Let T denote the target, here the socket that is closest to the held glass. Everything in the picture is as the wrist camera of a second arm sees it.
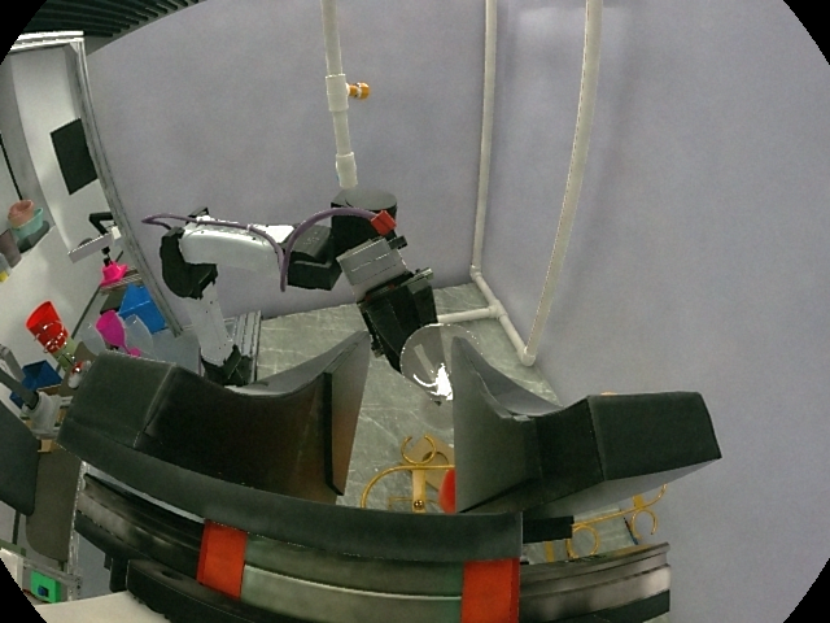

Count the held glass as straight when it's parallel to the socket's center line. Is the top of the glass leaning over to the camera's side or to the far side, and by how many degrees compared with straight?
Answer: To the camera's side, 19 degrees.
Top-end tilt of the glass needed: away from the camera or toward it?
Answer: The top end needs tilting 19° away from the camera.
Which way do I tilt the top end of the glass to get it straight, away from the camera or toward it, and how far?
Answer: Away from the camera, 19 degrees
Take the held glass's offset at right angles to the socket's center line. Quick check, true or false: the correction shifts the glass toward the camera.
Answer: False
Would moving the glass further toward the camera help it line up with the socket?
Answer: No
